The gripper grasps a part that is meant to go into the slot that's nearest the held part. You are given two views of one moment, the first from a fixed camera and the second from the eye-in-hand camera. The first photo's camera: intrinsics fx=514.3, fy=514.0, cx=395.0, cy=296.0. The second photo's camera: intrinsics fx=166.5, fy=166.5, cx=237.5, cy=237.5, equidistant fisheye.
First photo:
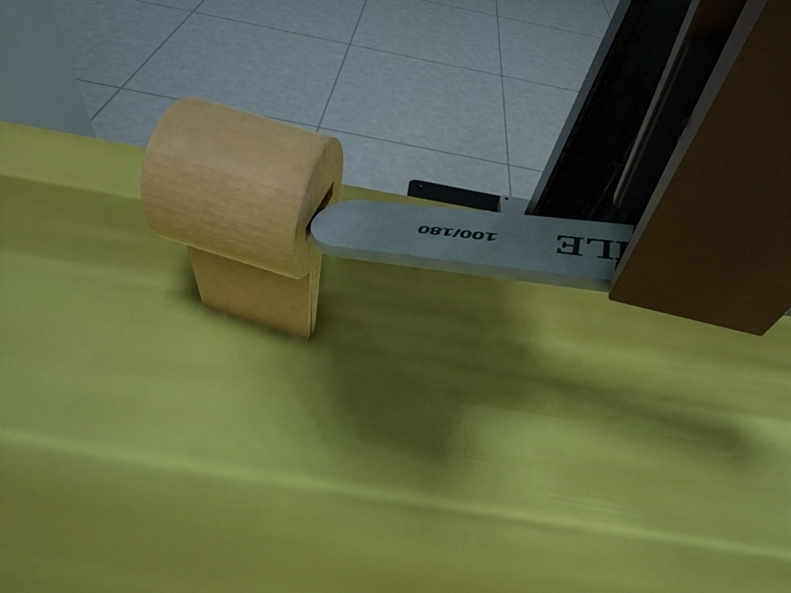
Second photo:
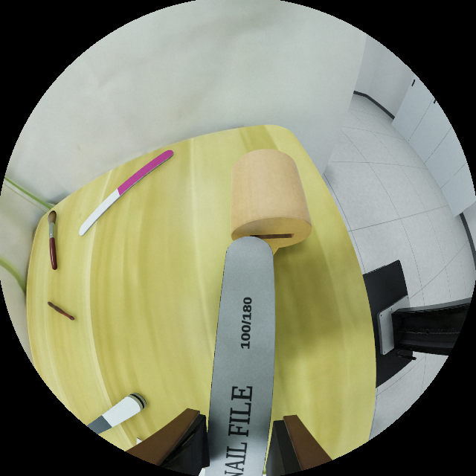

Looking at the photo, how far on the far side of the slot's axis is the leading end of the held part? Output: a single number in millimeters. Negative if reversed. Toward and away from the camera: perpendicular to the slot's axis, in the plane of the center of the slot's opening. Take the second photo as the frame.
-6

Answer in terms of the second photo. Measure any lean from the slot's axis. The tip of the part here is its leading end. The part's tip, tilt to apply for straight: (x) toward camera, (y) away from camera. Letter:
x

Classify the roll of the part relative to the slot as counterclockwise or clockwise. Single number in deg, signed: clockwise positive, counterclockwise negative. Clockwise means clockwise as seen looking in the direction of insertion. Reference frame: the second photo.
1

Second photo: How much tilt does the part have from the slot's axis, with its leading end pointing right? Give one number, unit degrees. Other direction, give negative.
2

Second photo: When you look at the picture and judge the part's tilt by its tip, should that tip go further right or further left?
The tip should go further left.

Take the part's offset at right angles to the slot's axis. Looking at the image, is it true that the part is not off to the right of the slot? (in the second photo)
Yes

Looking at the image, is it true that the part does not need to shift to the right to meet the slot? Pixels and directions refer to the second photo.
No
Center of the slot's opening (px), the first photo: (319, 210)
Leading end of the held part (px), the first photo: (314, 223)
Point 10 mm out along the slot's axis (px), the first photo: (354, 221)
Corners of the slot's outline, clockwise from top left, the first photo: (333, 180), (332, 195), (305, 243), (305, 227)
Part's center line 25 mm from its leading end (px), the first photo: (409, 233)
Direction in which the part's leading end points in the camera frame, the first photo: [-0.94, -0.14, 0.30]
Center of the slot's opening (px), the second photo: (271, 236)
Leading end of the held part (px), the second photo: (249, 238)
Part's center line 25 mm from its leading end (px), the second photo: (248, 292)
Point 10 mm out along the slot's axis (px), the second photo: (273, 256)
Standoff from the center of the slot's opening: 2 mm
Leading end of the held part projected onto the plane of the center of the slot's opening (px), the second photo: (249, 233)
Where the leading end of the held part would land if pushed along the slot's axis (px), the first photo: (306, 220)

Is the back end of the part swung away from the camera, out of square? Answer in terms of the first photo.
No

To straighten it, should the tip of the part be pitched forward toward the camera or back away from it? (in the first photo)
The tip should be pitched forward toward the camera.

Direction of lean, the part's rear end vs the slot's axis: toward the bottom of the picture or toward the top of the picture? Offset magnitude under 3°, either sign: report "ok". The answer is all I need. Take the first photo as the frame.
Up

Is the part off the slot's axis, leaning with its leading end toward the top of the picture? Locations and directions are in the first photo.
No
